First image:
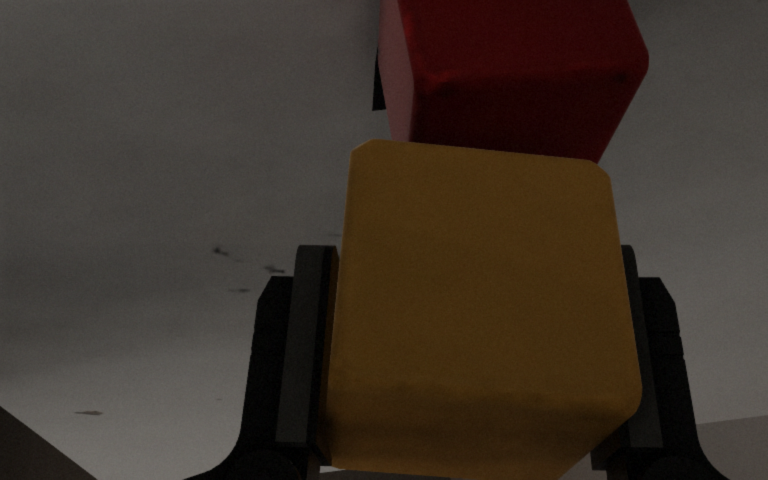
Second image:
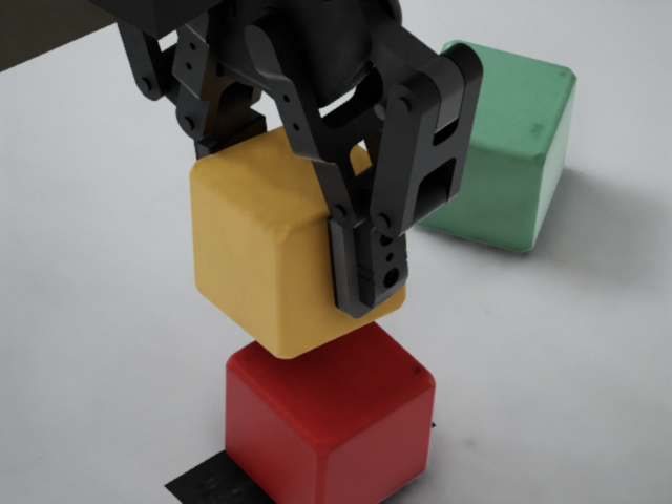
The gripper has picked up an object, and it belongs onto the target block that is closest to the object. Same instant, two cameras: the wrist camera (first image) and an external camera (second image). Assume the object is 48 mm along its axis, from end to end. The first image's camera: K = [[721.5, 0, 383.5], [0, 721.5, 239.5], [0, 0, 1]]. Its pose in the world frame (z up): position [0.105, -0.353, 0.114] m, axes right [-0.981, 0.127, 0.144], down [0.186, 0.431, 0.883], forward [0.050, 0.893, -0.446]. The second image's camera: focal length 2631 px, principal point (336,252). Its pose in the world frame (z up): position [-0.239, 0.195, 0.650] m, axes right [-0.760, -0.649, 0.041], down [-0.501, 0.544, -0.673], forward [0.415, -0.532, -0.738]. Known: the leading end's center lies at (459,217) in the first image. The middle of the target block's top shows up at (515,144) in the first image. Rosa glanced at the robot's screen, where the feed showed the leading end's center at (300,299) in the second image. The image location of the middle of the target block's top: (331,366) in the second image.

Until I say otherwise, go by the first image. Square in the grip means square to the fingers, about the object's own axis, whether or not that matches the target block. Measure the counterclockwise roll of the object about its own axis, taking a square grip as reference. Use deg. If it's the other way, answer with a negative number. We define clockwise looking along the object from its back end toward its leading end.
-8.2
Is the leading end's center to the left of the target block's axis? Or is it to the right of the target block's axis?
Left
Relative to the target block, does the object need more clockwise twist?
No.
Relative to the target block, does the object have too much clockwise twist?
Yes.
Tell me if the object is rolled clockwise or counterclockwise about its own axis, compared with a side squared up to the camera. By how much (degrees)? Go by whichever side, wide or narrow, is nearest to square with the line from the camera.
10.7° clockwise
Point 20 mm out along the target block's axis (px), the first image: (537,223)
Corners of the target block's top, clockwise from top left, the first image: (418,86), (656,63), (588,187), (404,208)
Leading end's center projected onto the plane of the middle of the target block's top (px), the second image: (298,335)
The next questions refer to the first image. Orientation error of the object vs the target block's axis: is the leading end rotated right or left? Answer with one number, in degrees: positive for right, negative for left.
9.3
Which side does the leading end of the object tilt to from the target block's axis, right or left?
Right
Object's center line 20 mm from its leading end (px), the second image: (298,246)
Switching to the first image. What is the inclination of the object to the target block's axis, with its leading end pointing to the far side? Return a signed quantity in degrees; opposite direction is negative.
8.7
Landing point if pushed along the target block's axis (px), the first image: (444,151)
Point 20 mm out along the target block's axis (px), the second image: (333,324)
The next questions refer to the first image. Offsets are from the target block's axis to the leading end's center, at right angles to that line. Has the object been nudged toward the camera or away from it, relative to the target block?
Toward it
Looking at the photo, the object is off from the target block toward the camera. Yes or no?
Yes
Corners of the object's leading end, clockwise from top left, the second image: (193,291), (316,237), (408,308), (282,366)
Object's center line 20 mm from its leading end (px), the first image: (460,302)
